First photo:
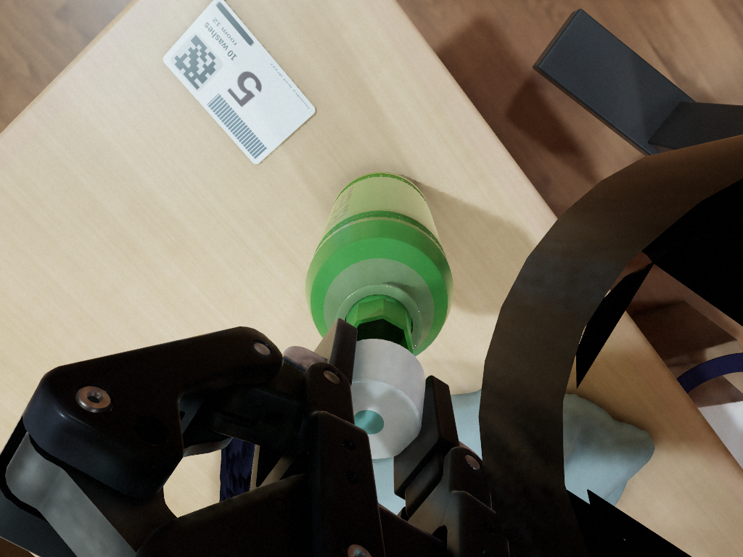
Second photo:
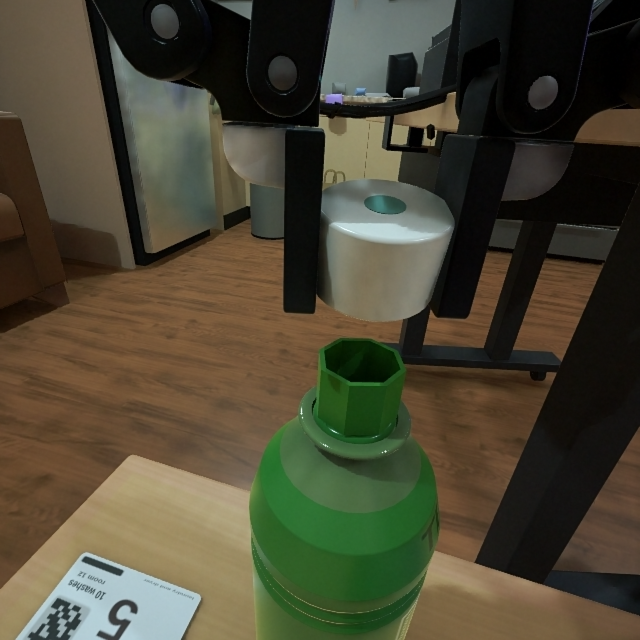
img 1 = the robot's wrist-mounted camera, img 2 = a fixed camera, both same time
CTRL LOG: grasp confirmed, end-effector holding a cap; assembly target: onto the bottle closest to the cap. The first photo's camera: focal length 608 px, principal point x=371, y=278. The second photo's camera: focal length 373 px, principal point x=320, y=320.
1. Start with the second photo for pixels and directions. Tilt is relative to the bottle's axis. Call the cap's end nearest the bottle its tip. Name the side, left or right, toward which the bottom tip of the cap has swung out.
left
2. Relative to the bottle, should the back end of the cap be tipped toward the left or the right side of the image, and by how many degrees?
Toward the left side, 2 degrees
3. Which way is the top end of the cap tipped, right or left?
It's tipped right.
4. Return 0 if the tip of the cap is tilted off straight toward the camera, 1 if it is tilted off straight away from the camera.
1
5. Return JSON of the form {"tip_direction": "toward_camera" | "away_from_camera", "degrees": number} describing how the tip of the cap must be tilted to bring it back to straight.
{"tip_direction": "toward_camera", "degrees": 13}
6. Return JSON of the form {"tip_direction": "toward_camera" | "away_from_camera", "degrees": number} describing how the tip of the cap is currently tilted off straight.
{"tip_direction": "away_from_camera", "degrees": 13}
